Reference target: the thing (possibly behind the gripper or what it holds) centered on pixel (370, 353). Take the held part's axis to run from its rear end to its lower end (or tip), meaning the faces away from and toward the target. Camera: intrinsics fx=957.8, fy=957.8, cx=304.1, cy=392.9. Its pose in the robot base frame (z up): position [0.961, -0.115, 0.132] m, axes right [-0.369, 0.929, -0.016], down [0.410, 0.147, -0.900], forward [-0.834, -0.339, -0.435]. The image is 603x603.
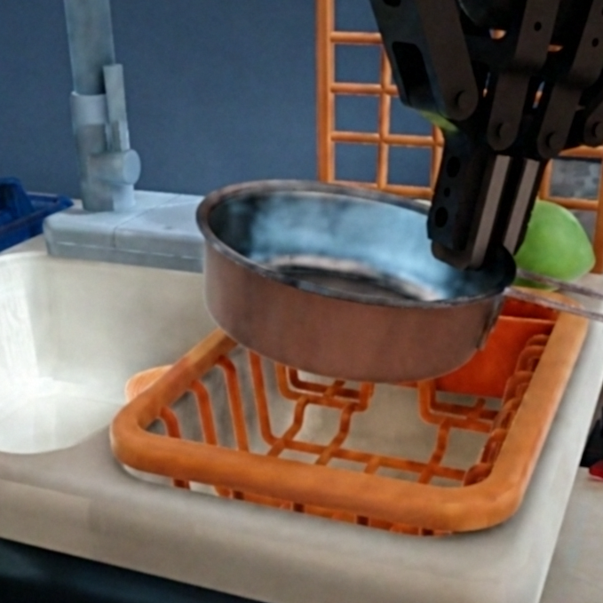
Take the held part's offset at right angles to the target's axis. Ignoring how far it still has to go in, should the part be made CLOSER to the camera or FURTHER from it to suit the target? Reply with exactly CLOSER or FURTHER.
CLOSER

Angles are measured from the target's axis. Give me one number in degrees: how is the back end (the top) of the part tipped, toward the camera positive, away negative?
+2.7°

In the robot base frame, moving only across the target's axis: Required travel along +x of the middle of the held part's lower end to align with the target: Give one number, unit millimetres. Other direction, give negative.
0.3

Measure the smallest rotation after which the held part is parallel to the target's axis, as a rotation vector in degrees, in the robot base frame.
[11, 1, 0]

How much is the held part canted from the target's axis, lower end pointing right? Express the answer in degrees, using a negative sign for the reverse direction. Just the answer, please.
-10.4

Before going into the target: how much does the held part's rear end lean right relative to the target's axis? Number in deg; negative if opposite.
10.4

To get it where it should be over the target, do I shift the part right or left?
right

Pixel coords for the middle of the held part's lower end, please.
(339, 320)

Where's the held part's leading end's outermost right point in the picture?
(471, 343)

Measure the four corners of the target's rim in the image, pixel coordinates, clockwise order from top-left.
(111, 426), (304, 269), (567, 298), (483, 494)

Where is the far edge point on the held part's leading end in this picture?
(343, 272)

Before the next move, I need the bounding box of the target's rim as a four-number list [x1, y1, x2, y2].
[111, 269, 567, 494]

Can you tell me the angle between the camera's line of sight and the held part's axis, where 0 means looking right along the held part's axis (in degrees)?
66.0°

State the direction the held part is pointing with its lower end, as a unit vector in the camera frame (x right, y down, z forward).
[-0.16, 0.86, 0.48]

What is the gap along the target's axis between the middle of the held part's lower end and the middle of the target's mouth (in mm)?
9.7 mm

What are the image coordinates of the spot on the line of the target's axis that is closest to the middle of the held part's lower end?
(371, 325)

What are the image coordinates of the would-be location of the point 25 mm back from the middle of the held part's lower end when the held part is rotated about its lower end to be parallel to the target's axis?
(339, 245)

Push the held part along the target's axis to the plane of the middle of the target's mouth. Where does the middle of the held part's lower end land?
(339, 348)
